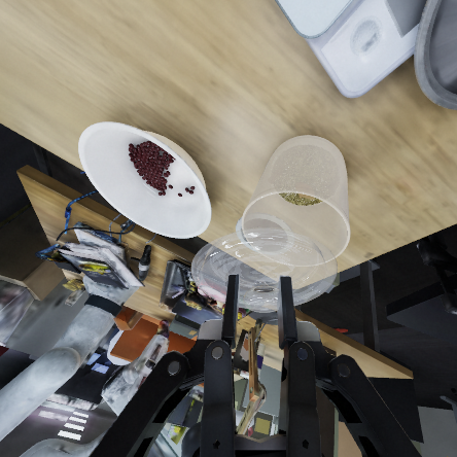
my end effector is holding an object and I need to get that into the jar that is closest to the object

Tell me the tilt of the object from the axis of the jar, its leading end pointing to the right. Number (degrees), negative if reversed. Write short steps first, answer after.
Leading end at (263, 264)
30 mm back along its center line: (264, 306)
If it were straight, that would be at (252, 304)
The difference has a component of 12.3 px to the right
At about 1.68 px/mm, that's 12.3 / 1.68 = 7.3 mm
Its rear end leans asin(7.3 / 30) = 14° that way, so its leading end points to the left
Final answer: -14

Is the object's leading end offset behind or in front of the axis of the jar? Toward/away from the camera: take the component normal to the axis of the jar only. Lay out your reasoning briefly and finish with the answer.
Leading end at (263, 264), jar at (292, 235)
Gap along the axis ≈ 40.1 mm
Pushed straight in, it lands at (275, 223)
Its miss has a component of 7.6 px toward the viewer
Scale that way ≈ 0.84 px/mm
Offset = 7.6 / 0.84 = 9.0 mm
Final answer: in front

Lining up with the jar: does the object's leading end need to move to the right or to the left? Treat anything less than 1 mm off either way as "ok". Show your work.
Leading end at (263, 264), jar at (292, 235)
Gap along the axis ≈ 40.1 mm
Pushed straight in, it lands at (275, 223)
Its miss has a component of 19.0 px to the left
Scale that way ≈ 1.23 px/mm
Offset = 19.0 / 1.23 = 15.4 mm
Final answer: right
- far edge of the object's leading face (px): (259, 289)
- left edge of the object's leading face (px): (207, 261)
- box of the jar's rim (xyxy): [243, 192, 347, 265]
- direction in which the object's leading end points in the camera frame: [0.00, -0.77, 0.64]
